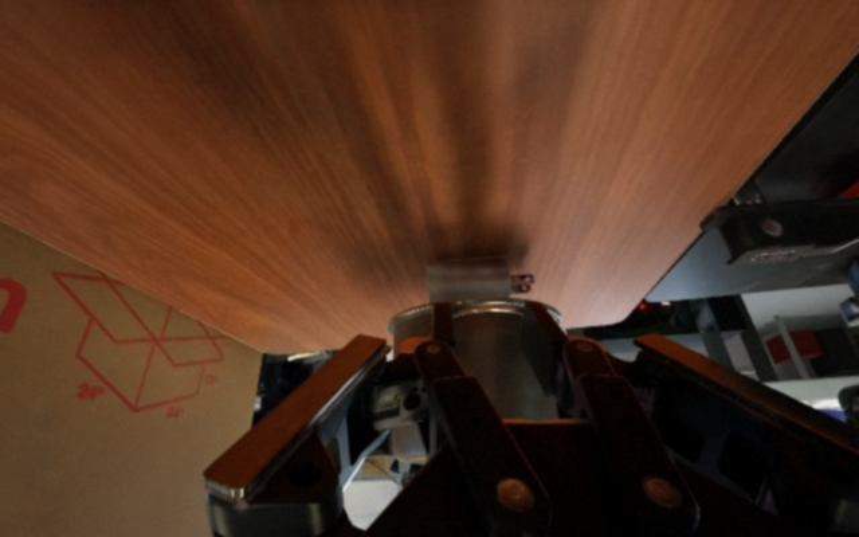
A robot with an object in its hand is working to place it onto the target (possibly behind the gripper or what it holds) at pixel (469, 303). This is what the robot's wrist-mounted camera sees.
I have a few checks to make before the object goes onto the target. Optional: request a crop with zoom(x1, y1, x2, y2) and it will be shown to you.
zoom(350, 180, 620, 450)
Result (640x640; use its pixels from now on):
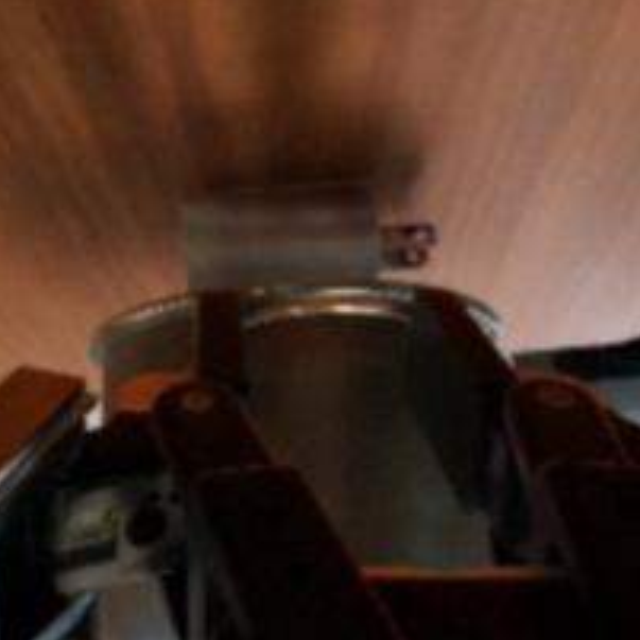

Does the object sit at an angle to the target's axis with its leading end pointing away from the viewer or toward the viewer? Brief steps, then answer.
If it were straight, the object would be seen about 71° from end-on
It's seen about 76° from end-on
Its back end leans 76 - 71 = 5° away from the viewer, so its leading end points toward the viewer
Answer: Toward

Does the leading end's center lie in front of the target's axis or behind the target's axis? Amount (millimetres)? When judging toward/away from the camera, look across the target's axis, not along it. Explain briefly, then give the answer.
Leading end at [289, 341], target at [282, 292]
Gap along the axis ≈ 15.3 mm
Pushed straight on, it lands at [283, 282]
Its miss has a component of 9.2 px toward the viewer
Scale that way ≈ 1.51 px/mm
Offset = 9.2 / 1.51 = 6.1 mm
Answer: 6.1 mm in front
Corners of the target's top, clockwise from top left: [183, 275], [384, 261], [370, 306], [191, 319]
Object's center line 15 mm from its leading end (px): [294, 404]
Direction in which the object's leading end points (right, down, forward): [-0.03, -0.92, 0.39]
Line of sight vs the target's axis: 68°
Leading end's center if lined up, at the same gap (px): [288, 349]
